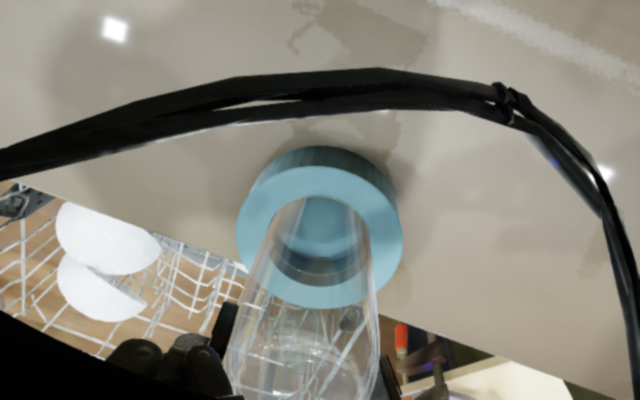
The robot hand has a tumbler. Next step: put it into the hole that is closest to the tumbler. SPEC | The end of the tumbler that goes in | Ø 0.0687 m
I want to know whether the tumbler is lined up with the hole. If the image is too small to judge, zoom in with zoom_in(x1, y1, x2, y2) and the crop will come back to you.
zoom_in(170, 40, 530, 400)
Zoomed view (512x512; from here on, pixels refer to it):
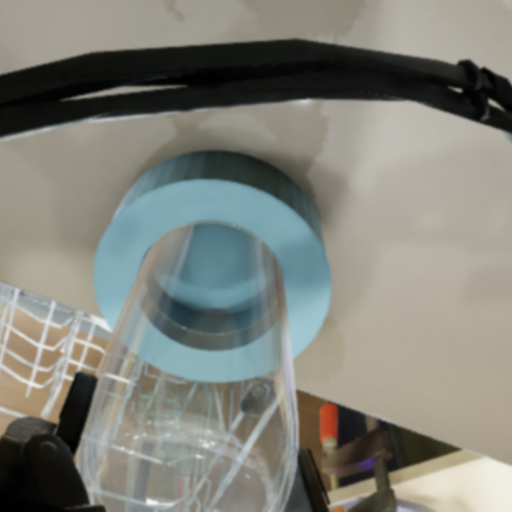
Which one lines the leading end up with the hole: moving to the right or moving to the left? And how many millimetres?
0.0 mm
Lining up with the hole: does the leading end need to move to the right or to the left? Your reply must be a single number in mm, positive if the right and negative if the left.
0.0
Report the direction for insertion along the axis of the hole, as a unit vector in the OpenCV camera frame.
[0.08, -0.45, 0.89]
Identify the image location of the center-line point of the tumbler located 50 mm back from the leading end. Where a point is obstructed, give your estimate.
(201, 354)
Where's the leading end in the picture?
(211, 280)
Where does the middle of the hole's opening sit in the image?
(210, 290)
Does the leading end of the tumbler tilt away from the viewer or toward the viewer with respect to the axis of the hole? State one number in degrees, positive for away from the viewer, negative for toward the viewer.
-3
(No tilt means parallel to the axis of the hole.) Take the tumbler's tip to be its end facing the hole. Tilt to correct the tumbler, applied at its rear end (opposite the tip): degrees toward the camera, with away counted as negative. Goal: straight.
3°
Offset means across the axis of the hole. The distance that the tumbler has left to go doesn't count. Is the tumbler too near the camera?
Yes
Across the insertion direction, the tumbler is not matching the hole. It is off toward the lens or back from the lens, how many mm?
Toward the lens, 8.2 mm.
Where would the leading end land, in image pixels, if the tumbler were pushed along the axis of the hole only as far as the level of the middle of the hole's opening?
(212, 276)
